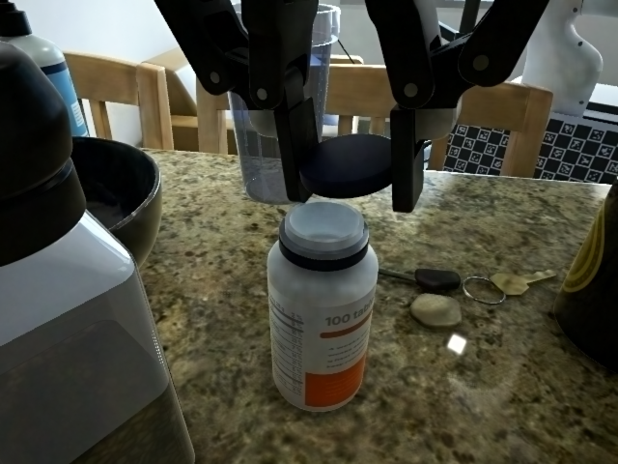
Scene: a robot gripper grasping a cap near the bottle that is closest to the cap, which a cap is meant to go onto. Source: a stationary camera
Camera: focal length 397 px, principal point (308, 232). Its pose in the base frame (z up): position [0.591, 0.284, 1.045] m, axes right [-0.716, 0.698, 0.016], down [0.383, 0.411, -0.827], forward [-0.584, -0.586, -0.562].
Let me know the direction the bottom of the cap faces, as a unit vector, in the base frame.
[-0.18, 0.09, -0.98]
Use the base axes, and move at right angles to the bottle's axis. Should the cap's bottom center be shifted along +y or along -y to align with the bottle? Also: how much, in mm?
7.1 mm -y
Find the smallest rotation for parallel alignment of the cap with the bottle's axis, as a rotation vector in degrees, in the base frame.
[-5, -10, 0]
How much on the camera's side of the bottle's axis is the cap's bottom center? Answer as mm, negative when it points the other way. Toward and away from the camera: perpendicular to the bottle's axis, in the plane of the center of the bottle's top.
0.1
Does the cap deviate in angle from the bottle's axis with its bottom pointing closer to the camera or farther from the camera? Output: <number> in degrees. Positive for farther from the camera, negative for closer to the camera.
4.6
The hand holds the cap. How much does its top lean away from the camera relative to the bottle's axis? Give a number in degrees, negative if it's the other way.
-4.6
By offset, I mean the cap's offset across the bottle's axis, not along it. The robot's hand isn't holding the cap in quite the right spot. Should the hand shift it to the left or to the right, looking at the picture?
It should shift it to the left.
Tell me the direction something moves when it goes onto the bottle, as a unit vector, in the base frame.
[0.00, 0.00, -1.00]
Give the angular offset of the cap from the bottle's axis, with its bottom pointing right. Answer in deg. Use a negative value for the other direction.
10.6
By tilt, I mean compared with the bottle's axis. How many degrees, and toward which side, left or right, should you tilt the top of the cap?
10.6 degrees, right
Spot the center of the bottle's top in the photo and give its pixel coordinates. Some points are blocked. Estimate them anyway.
(324, 219)
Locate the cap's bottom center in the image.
(350, 170)
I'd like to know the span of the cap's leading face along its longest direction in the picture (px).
102
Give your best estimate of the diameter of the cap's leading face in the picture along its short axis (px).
51
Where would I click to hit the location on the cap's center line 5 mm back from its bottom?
(349, 159)
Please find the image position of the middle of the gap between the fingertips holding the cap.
(354, 197)
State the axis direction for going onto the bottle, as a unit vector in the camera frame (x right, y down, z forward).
[-0.02, 0.83, 0.56]
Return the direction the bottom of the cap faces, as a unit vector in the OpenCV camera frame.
[0.18, 0.78, 0.60]
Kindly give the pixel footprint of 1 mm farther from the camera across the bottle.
1.3
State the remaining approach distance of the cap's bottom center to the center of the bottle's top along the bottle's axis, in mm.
22.7 mm
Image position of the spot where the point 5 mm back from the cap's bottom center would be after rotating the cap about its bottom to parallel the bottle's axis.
(351, 158)
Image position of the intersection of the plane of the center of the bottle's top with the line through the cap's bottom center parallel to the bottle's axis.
(346, 220)
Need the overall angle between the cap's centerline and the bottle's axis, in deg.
11.6
